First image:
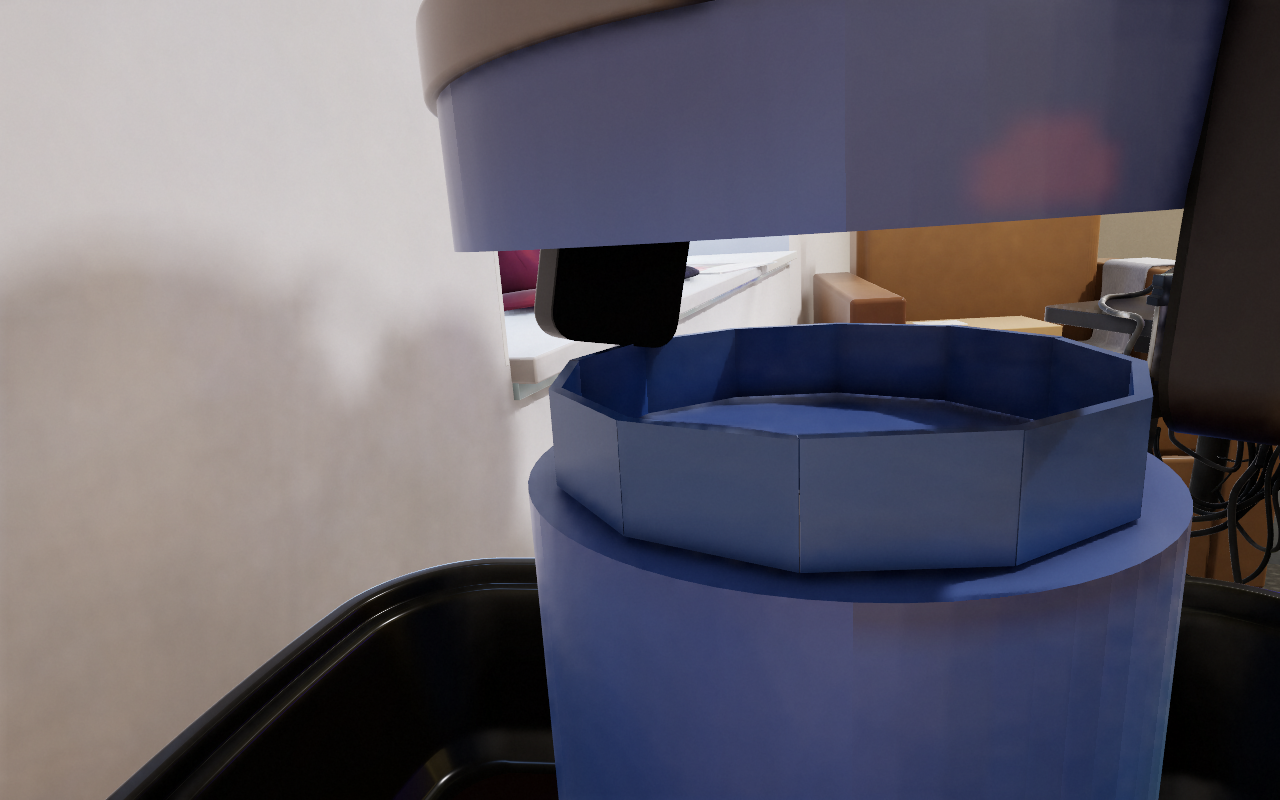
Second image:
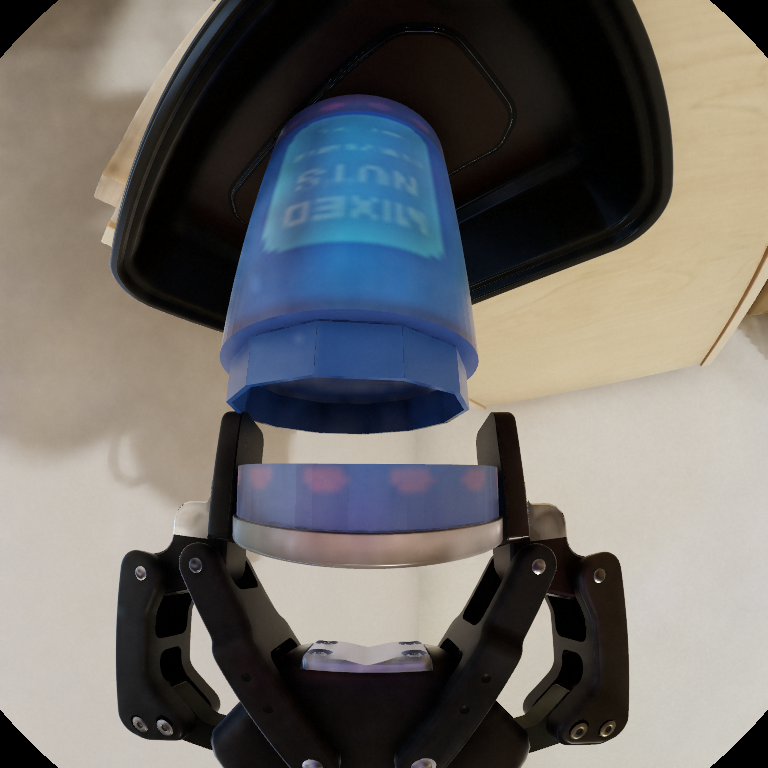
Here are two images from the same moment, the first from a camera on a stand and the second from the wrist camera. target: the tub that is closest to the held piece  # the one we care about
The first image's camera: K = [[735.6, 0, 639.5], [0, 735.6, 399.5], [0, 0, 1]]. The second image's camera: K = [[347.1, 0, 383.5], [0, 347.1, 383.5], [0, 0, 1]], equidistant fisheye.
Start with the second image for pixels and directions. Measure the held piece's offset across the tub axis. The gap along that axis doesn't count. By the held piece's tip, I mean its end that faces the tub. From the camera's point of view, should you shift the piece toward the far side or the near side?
The near side
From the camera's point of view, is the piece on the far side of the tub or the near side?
The far side
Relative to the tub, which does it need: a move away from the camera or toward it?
toward
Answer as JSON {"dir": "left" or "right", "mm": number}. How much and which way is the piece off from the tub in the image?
{"dir": "right", "mm": 5.6}
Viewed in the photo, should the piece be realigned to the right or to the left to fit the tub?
Left
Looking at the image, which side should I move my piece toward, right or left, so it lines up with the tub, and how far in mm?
Left, 5.6 mm
